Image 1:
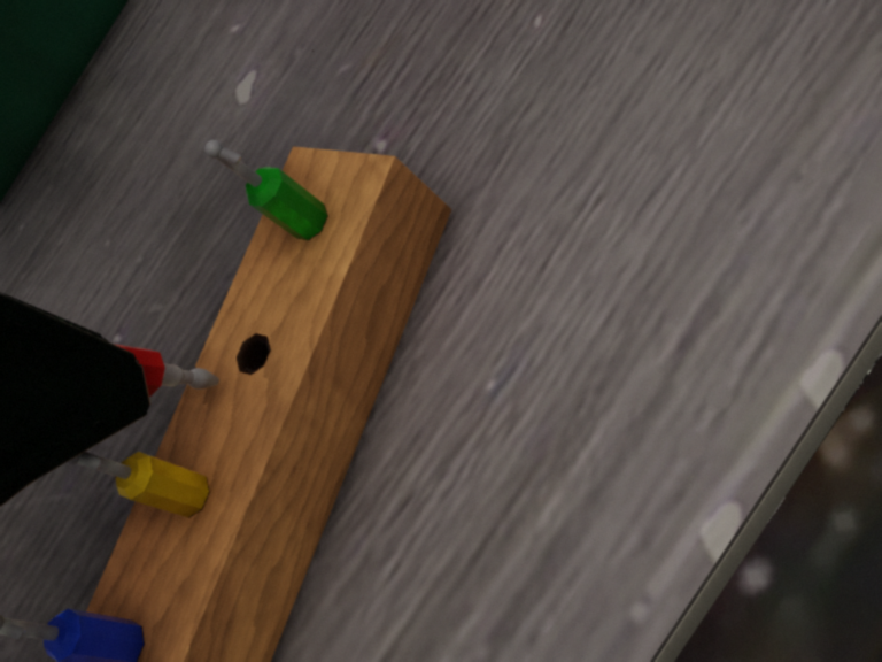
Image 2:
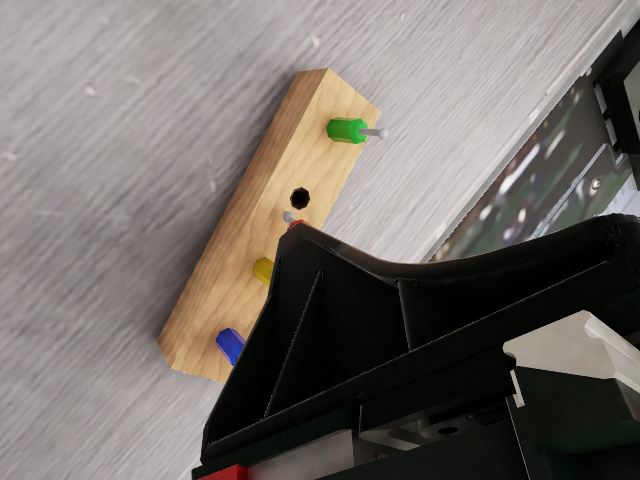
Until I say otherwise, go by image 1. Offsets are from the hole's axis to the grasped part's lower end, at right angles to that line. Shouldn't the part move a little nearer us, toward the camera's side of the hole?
Yes
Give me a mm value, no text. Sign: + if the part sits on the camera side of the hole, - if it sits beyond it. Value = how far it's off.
-3
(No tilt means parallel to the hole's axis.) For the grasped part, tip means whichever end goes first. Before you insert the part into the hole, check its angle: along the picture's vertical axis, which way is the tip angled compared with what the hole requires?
Up
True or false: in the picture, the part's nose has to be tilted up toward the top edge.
False
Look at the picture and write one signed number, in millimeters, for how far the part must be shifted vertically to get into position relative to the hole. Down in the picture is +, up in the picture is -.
-9 mm
